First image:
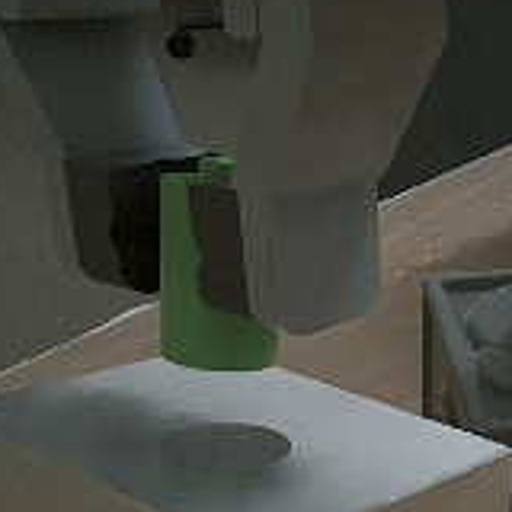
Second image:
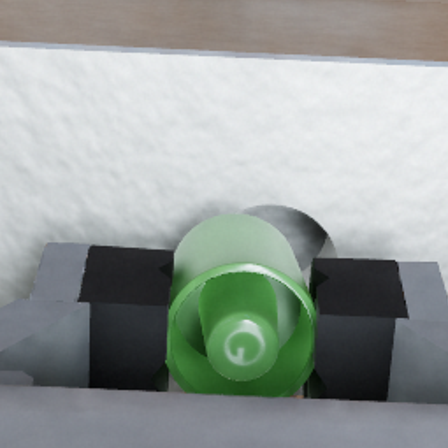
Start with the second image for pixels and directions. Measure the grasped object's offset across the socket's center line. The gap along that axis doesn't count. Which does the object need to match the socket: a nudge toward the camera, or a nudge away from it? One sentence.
It needs a nudge away from the camera.
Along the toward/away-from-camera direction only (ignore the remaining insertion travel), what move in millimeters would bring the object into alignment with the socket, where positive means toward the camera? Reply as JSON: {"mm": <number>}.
{"mm": -5}
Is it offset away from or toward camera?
Toward
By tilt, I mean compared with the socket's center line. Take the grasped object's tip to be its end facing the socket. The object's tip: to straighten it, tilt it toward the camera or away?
Toward, by 6°.
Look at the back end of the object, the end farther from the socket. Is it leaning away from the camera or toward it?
Toward it
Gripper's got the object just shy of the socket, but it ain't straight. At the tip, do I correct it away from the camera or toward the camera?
Toward
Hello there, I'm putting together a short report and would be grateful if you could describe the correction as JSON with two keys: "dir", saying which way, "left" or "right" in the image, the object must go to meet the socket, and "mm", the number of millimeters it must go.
{"dir": "right", "mm": 4}
